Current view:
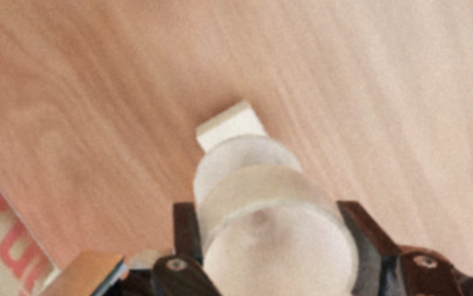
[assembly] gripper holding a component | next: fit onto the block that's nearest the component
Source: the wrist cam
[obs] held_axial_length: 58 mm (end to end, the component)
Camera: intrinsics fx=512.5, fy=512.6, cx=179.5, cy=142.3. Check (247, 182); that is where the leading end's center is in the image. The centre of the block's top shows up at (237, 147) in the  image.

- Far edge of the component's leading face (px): (259, 227)
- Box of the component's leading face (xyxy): [193, 132, 300, 229]
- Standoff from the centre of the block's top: 46 mm
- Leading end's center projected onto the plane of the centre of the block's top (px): (234, 139)
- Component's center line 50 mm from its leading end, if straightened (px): (268, 257)

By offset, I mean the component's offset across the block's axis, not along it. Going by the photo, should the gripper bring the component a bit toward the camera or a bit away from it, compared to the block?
A bit away from the camera, 5 mm.

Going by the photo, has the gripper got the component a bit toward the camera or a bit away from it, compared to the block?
A bit toward the camera, 5 mm.
